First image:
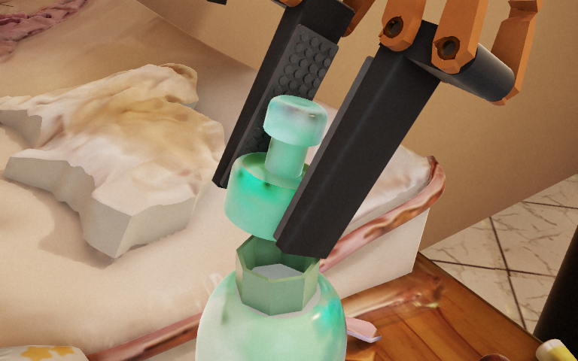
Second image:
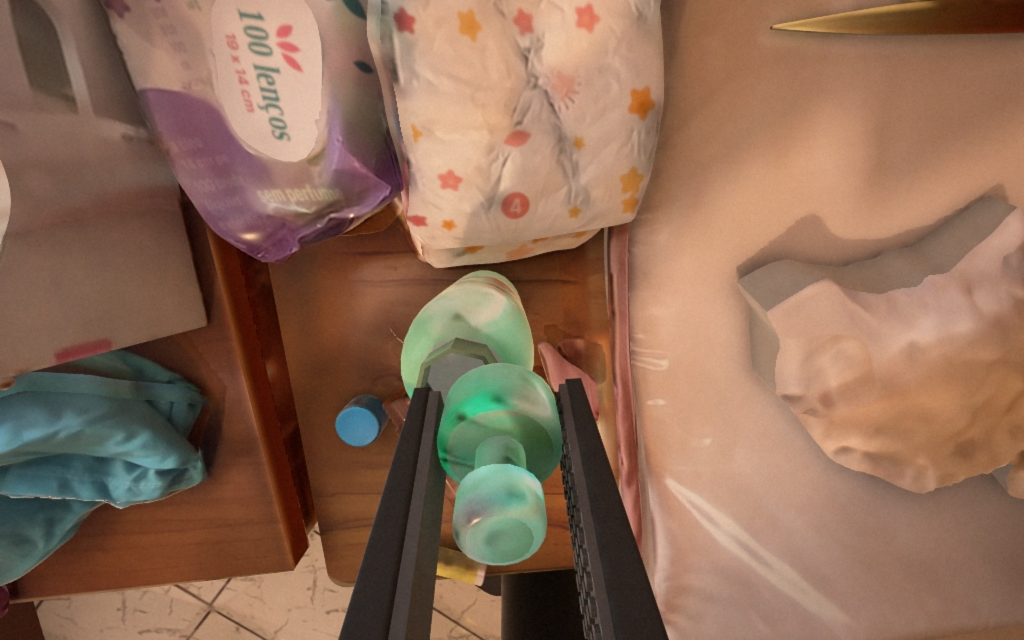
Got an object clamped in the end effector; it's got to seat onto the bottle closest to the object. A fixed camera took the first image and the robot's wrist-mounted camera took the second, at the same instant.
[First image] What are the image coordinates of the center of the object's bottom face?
(270, 216)
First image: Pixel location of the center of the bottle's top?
(277, 254)
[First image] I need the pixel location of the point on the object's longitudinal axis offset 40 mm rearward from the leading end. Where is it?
(299, 109)
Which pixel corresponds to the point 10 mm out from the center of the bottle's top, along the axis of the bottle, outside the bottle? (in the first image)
(279, 230)
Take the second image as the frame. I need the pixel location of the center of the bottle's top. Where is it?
(457, 391)
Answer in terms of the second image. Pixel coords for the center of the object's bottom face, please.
(500, 410)
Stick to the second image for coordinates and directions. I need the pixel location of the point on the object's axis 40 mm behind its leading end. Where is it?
(499, 530)
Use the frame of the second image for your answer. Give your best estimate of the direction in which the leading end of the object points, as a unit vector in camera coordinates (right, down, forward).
[-0.02, -0.40, 0.92]
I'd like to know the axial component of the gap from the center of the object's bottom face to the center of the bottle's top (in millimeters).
6 mm
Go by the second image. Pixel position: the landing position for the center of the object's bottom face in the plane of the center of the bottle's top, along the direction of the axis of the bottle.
(500, 403)
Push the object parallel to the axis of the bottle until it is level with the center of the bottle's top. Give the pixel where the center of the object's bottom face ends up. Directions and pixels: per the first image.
(269, 230)
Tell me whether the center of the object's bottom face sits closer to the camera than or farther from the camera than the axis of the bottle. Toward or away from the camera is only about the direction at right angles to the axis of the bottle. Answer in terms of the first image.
farther
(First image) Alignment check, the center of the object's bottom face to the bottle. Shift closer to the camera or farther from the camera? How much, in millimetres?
closer, 14 mm
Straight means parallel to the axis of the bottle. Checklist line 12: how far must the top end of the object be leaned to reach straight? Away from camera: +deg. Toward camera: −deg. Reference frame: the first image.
-7.1°
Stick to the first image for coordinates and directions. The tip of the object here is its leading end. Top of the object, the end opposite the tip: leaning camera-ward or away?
Away
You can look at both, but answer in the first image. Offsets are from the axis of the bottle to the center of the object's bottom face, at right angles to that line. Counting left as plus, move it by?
-3 mm
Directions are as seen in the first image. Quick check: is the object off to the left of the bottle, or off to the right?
It's off to the left.
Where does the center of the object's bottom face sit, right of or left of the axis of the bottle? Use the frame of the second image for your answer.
right
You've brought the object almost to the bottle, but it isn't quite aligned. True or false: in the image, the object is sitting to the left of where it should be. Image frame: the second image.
False
